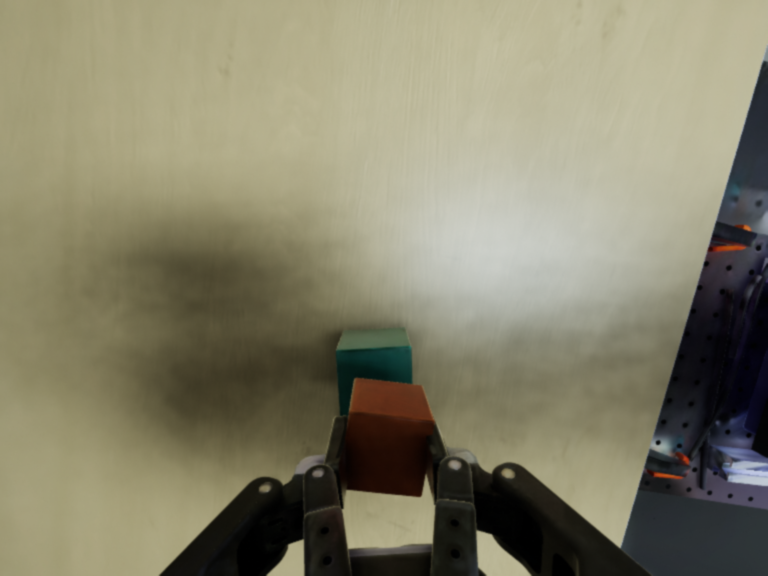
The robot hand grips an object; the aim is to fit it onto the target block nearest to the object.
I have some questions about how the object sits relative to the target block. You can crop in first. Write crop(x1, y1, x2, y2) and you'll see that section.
crop(310, 320, 470, 480)
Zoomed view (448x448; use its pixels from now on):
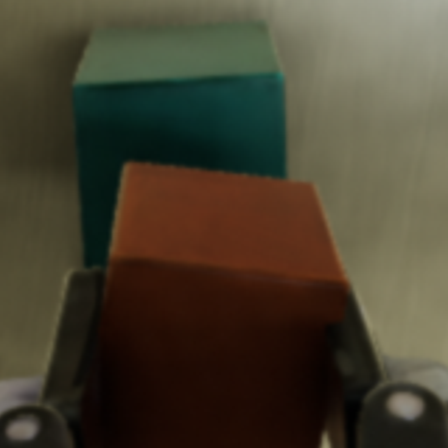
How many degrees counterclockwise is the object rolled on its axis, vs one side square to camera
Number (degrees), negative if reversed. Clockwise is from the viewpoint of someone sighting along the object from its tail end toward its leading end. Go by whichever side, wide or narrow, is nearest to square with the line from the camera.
-11
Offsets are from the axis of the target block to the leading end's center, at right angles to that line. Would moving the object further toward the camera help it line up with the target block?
Yes
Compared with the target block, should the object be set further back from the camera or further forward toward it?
Further forward
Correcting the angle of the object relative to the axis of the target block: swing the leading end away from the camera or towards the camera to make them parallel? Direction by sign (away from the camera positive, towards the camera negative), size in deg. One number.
-1
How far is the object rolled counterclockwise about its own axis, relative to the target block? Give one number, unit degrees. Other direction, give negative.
-11
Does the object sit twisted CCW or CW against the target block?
It sits twisted 11° CW.
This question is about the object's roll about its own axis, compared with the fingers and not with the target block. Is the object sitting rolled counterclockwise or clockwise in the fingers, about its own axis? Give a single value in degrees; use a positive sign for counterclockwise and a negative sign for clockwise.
-10
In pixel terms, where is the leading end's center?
(207, 260)
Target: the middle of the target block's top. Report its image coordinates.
(182, 178)
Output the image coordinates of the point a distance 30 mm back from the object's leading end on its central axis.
(212, 347)
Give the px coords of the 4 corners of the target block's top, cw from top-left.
(69, 84), (284, 73), (292, 269), (83, 281)
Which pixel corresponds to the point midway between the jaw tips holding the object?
(209, 307)
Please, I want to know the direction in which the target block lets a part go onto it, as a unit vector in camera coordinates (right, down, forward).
[-0.02, -0.14, 0.99]
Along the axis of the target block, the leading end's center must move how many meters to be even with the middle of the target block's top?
0.0329 m
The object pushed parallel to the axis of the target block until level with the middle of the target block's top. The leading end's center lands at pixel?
(204, 189)
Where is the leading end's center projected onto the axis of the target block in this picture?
(182, 247)
